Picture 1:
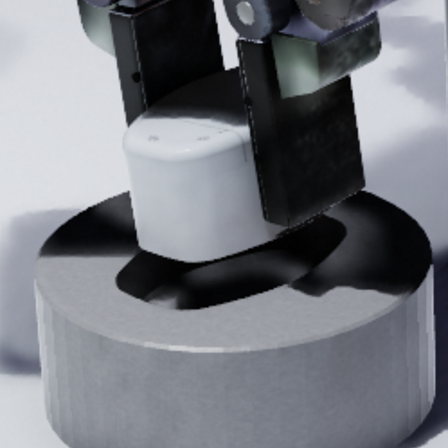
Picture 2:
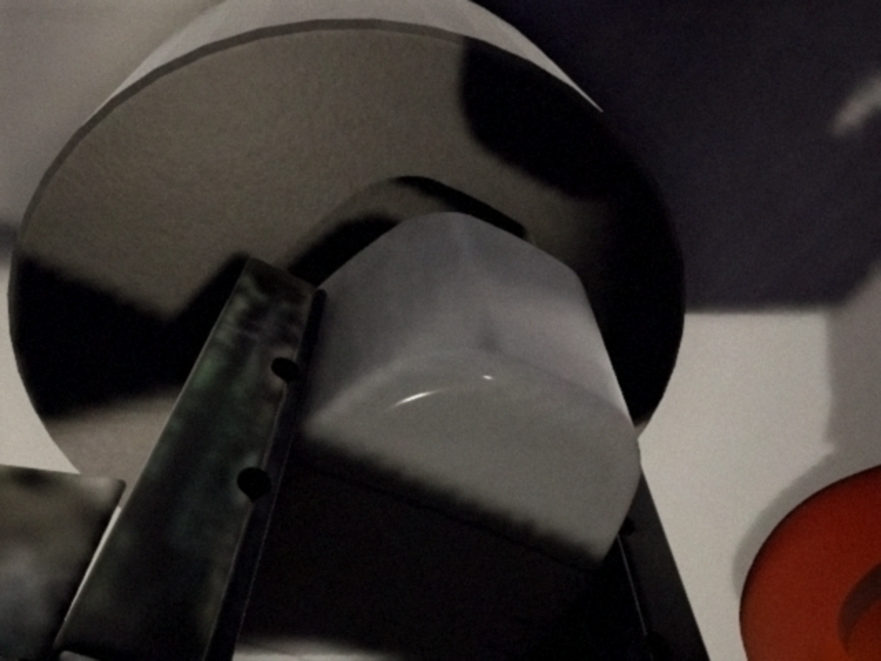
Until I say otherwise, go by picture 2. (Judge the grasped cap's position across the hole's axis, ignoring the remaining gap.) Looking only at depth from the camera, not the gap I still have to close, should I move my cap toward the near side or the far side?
Toward the far side.
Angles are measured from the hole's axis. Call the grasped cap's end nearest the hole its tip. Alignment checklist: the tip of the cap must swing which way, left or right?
left
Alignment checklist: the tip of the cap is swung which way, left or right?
right
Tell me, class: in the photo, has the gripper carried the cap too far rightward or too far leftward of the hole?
It has carried it too far rightward.
